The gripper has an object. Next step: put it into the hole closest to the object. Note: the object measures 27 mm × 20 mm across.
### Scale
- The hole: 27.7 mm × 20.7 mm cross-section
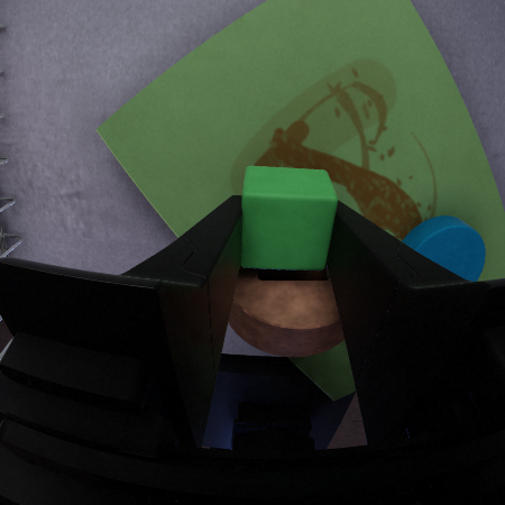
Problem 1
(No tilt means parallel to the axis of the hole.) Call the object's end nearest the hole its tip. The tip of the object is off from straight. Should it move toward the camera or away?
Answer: away
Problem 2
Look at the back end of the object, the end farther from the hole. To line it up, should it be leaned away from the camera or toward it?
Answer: Toward it
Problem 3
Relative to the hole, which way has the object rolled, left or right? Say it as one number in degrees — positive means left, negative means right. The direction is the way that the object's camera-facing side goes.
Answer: 0
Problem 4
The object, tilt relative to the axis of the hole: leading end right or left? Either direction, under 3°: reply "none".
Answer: none
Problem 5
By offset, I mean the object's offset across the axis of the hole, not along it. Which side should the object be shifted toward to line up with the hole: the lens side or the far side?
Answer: the far side
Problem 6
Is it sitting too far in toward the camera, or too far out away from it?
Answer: Too far in toward the camera
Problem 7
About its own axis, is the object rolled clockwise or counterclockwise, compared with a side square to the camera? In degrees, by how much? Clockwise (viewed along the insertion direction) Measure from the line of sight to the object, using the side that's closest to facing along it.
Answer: counterclockwise, 6°
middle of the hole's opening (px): (297, 258)
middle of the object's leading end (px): (281, 251)
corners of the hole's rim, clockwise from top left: (259, 237), (331, 237), (339, 280), (257, 280)
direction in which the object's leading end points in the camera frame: [-0.06, 0.91, 0.42]
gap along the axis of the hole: 6.2 mm
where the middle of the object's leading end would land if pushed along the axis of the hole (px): (280, 263)
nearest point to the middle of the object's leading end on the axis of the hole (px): (298, 246)
